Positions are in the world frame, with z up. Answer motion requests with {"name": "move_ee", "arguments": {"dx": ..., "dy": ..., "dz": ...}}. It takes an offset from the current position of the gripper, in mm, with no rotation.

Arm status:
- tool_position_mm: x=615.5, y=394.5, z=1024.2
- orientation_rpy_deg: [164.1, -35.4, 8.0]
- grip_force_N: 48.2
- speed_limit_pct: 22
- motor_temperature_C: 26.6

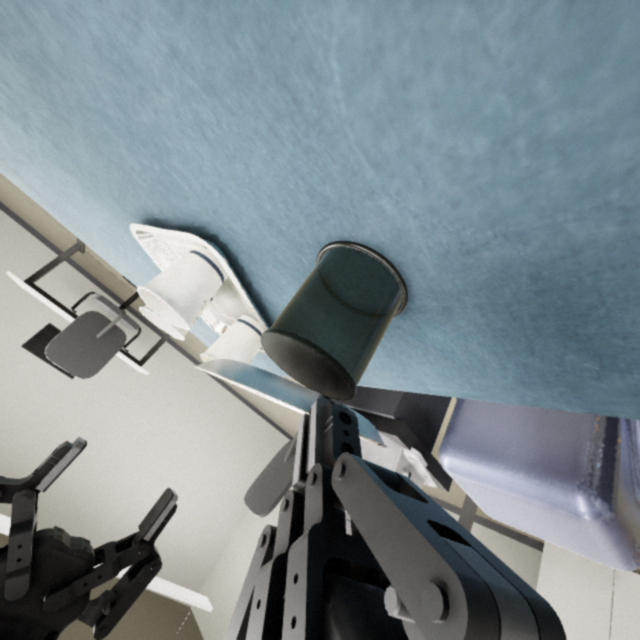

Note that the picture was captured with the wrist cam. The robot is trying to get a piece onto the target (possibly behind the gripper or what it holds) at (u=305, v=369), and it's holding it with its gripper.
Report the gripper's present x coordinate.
615.5
